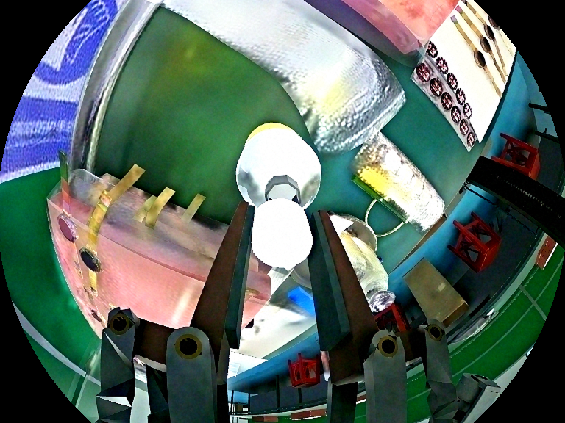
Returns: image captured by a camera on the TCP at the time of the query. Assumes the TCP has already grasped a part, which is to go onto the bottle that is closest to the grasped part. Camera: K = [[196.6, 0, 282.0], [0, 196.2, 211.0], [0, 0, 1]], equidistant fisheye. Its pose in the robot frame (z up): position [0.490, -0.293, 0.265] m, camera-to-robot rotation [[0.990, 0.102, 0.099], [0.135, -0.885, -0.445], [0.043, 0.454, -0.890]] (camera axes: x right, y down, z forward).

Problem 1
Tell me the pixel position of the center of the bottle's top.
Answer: [282, 198]
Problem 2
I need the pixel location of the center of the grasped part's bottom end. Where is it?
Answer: [279, 222]
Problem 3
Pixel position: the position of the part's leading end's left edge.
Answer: [252, 224]
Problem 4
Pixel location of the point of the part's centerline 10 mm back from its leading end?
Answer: [280, 234]
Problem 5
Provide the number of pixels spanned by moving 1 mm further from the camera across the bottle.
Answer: 1.5
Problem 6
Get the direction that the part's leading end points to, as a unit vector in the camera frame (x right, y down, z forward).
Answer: [-0.04, -0.54, 0.84]
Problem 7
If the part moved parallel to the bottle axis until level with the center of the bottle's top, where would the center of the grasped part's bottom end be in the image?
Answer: [278, 202]
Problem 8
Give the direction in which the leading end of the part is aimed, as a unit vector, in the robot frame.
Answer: [-0.01, 0.09, -1.00]
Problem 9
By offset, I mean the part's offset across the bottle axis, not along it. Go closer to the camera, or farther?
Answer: Closer.
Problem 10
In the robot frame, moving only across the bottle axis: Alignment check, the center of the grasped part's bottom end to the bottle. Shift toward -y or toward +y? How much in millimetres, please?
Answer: 2.8 mm +y
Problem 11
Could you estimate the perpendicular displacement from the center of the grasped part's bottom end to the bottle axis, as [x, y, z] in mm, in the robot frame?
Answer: [2.3, 2.8, 0.0]
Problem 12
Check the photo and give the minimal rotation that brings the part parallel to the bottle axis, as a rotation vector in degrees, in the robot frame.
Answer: [-5, 0, 0]
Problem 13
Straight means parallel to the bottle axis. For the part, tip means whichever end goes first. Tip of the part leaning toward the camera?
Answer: Yes
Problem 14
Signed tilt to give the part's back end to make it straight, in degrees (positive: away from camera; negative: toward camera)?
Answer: -5°
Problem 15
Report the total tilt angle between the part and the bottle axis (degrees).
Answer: 5
